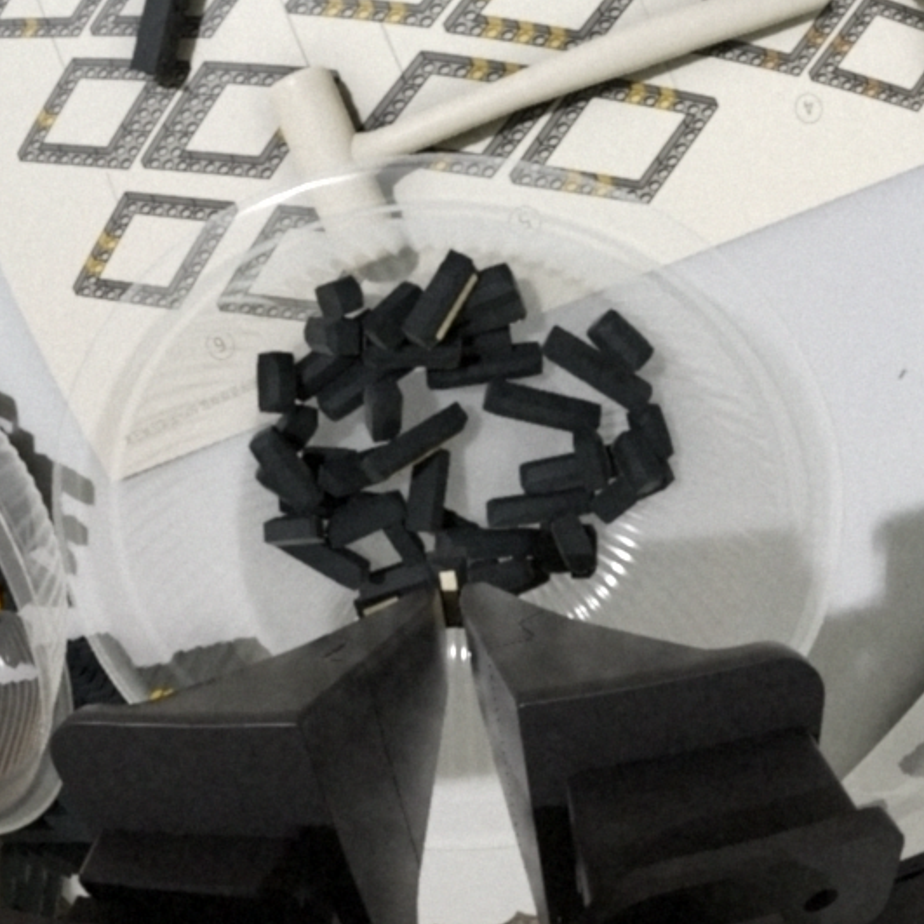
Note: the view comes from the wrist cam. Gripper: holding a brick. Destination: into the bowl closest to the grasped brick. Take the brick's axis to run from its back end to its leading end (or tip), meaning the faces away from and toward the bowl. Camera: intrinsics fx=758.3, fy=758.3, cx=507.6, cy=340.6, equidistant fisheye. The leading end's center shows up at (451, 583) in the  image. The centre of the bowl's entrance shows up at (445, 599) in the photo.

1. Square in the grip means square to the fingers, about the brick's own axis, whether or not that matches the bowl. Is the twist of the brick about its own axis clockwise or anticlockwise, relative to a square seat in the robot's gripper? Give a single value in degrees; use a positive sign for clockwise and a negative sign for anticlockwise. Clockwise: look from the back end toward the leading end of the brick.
-1
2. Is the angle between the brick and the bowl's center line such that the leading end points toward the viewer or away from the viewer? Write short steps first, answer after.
If it were straight, the brick would be seen about 33° from end-on
It's seen about 22° from end-on
Its back end leans 33 - 22 = 11° toward the viewer, so its leading end points away from the viewer
So: Away
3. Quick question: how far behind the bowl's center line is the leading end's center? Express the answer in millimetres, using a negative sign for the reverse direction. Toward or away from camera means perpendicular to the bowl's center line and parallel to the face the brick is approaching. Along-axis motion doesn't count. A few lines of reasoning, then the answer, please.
Leading end at (451, 583), bowl at (445, 599)
Gap along the axis ≈ 4.5 mm
Pushed straight in, it lands at (452, 570)
Its miss has a component of 29.4 px toward the viewer
Scale that way ≈ 4.22 px/mm
Offset = 29.4 / 4.22 = 7.0 mm
So: -7.0
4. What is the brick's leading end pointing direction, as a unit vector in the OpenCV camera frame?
[-0.06, -0.06, 1.00]
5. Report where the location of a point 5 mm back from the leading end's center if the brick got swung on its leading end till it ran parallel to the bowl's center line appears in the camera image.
(451, 598)
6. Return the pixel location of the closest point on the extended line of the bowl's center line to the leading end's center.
(445, 612)
